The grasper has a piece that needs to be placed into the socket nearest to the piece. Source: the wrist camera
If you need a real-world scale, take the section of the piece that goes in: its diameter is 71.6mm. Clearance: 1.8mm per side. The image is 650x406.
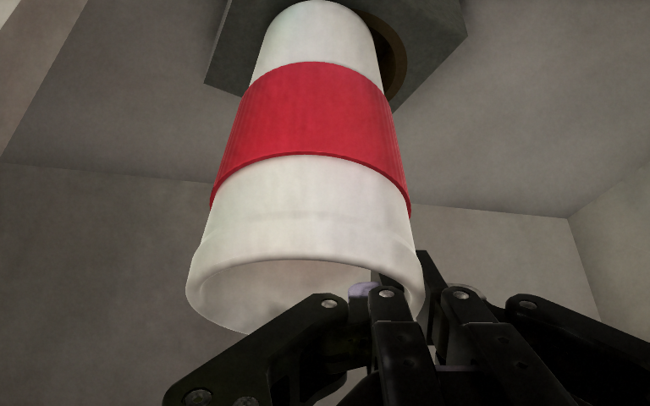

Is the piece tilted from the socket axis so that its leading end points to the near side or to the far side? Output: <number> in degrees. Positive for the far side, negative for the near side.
4.2
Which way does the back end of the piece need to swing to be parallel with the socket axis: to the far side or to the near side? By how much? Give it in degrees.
4.2° to the far side
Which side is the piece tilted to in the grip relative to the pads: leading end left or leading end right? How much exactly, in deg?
0.4° right
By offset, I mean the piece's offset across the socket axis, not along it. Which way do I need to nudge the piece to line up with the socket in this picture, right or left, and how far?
Right, 11.8 mm
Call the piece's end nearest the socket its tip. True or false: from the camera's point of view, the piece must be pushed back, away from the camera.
True
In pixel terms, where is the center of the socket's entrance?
x=337, y=72
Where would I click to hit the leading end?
x=318, y=54
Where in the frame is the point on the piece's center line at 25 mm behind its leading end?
x=317, y=80
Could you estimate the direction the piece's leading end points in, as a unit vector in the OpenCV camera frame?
[0.02, -0.82, 0.58]
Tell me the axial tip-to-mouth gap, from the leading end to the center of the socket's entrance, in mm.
3.7
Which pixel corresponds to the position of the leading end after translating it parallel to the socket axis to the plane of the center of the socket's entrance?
x=319, y=50
